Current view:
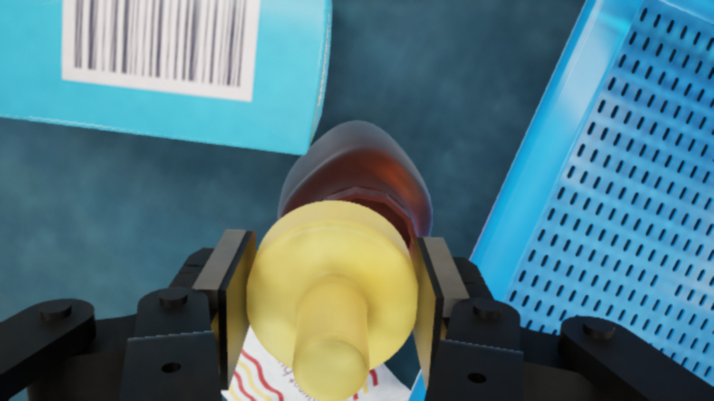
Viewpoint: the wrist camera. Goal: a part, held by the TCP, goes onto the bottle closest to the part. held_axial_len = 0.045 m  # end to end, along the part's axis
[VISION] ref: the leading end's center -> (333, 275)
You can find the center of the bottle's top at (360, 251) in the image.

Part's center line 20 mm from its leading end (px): (332, 311)
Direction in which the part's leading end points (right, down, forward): [-0.03, -0.29, 0.96]
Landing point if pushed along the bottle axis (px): (333, 252)

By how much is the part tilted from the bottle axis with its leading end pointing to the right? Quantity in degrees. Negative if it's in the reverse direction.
1

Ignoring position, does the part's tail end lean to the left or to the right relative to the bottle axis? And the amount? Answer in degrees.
1° left

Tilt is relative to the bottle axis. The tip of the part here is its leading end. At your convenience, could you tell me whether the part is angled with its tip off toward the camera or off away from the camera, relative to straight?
Toward

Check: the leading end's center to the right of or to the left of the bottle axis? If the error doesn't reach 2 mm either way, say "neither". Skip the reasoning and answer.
Left

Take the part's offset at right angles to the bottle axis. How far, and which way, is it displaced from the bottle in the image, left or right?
8 mm left
